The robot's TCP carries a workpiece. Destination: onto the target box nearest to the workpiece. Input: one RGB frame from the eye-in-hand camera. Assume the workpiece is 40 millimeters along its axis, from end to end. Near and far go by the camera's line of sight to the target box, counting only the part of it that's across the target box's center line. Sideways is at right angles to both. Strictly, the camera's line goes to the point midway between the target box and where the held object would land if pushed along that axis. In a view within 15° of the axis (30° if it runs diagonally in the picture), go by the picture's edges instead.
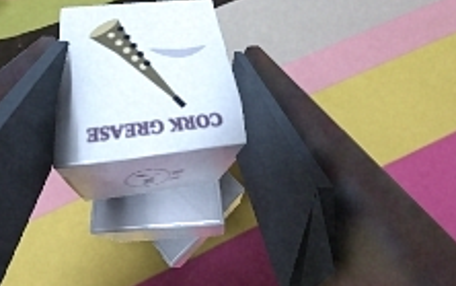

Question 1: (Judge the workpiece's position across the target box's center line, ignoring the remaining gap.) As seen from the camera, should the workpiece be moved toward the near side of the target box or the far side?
near

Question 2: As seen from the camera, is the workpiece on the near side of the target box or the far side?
far

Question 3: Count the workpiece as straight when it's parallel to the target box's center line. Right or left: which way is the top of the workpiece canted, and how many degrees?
Right, 10 degrees
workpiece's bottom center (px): (144, 128)
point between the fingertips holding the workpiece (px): (150, 84)
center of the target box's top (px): (153, 151)

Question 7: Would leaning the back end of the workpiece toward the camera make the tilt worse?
Yes

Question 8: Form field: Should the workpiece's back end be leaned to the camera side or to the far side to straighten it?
The back end should be leaned 6° to the far side.

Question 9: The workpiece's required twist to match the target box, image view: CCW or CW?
CW

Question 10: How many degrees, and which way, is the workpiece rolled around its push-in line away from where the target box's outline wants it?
6° counterclockwise.
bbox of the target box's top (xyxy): [87, 84, 226, 234]
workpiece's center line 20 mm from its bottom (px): (145, 102)

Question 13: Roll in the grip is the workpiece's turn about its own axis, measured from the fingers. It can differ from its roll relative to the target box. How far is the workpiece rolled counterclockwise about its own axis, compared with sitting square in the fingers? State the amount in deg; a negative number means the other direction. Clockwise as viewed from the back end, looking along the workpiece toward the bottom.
9
